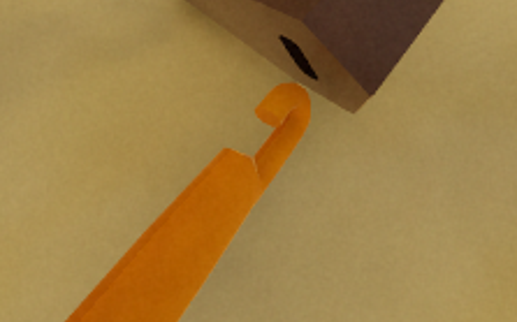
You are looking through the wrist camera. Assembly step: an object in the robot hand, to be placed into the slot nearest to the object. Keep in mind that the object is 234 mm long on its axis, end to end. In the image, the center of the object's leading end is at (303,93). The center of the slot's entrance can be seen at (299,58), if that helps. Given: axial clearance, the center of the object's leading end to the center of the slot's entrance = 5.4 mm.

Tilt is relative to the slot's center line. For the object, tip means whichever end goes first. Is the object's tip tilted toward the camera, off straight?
No.

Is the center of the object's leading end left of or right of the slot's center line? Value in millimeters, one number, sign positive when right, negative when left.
+7

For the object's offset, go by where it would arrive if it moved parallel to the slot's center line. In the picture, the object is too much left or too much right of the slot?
Too much right

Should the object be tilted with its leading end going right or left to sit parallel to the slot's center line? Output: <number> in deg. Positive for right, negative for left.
+1

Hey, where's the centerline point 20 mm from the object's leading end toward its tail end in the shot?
(256,154)

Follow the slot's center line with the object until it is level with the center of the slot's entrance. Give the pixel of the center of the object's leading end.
(317,78)
